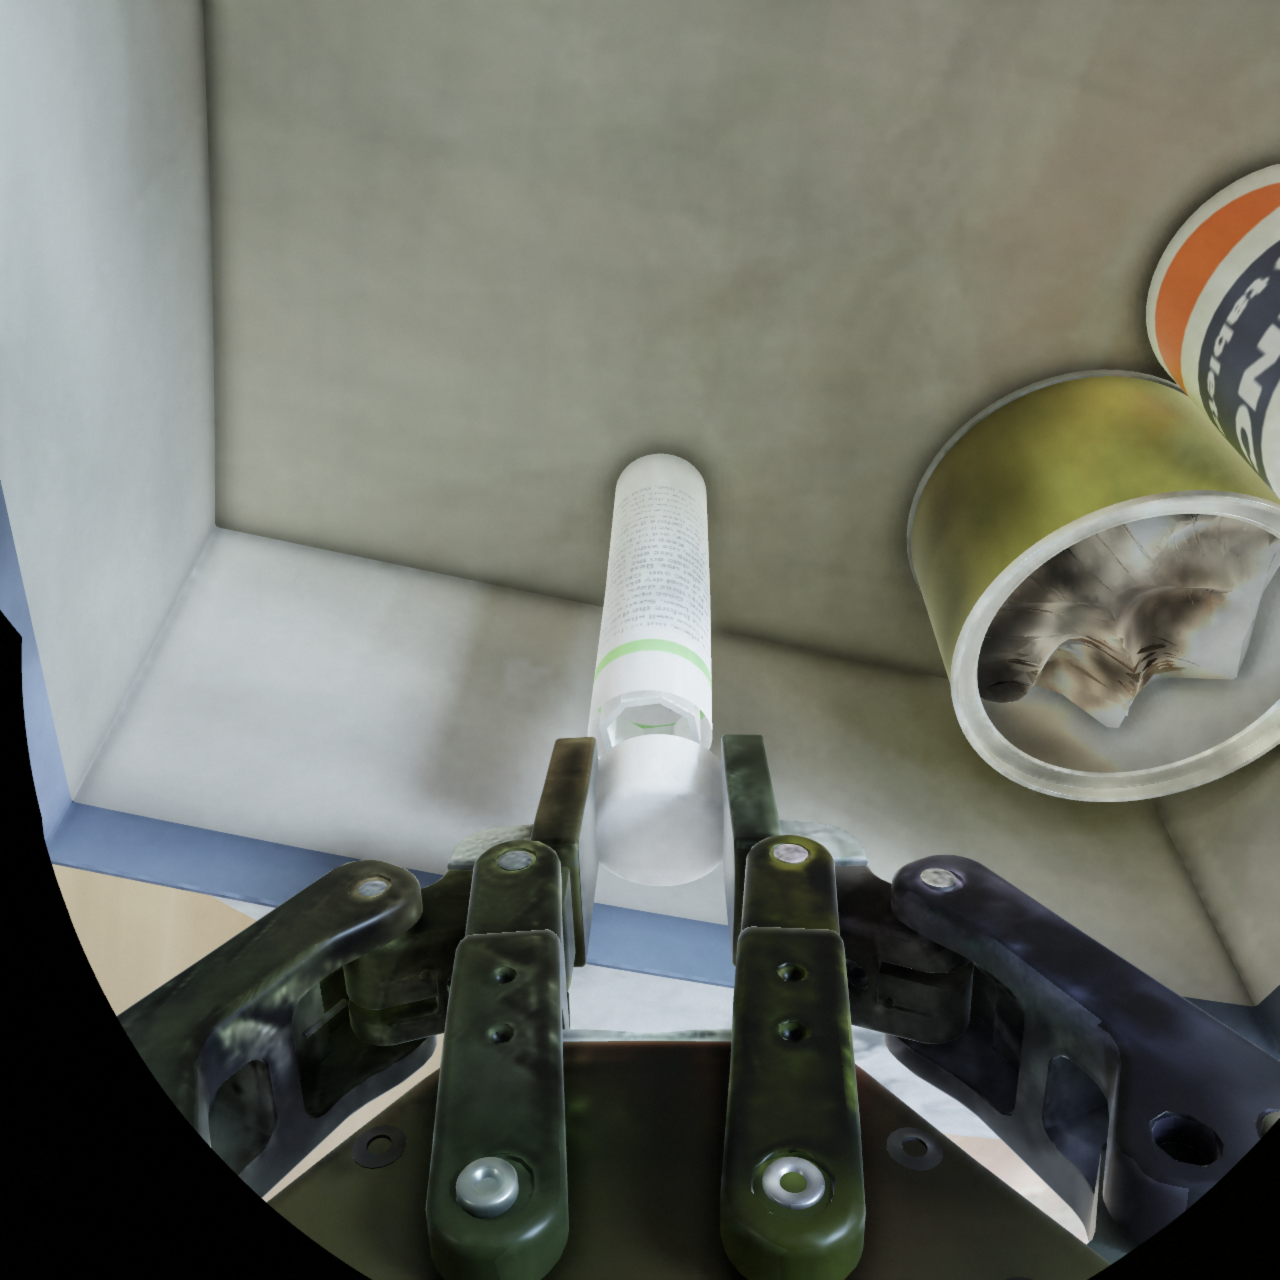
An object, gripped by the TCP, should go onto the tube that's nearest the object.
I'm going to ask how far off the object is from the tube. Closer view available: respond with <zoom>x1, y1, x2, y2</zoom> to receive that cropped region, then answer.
<zoom>490, 610, 770, 890</zoom>
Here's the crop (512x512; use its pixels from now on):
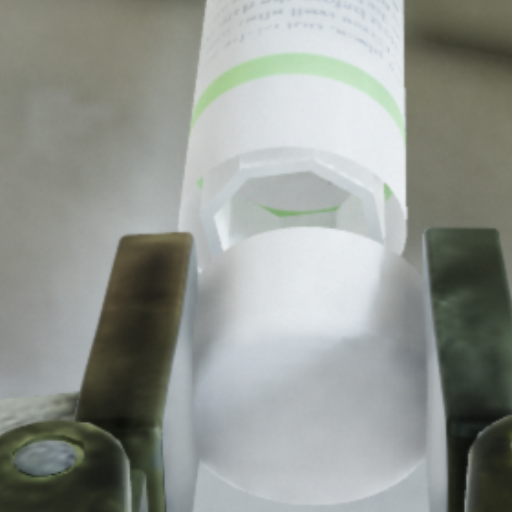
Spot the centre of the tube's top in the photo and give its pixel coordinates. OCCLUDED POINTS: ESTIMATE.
(292, 230)
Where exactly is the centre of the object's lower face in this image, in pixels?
(312, 322)
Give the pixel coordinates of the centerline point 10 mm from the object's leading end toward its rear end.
(309, 391)
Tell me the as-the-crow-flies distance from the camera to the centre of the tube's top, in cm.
20.9 cm
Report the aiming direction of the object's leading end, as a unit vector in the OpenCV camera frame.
[0.04, -0.53, 0.85]
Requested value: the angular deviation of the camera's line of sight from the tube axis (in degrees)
42°
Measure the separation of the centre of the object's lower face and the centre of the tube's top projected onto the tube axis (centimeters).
1.53 cm
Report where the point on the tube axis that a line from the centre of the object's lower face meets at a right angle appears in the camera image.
(288, 335)
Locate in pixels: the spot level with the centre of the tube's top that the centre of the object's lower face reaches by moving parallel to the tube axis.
(314, 218)
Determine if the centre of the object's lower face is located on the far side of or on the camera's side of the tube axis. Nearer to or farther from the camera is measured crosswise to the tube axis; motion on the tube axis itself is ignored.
camera's side
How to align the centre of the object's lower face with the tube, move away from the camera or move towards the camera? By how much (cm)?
away, 0.18 cm
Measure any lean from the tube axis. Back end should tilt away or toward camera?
away
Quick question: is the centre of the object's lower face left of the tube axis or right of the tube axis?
right
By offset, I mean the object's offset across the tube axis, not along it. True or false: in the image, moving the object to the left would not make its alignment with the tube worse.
True
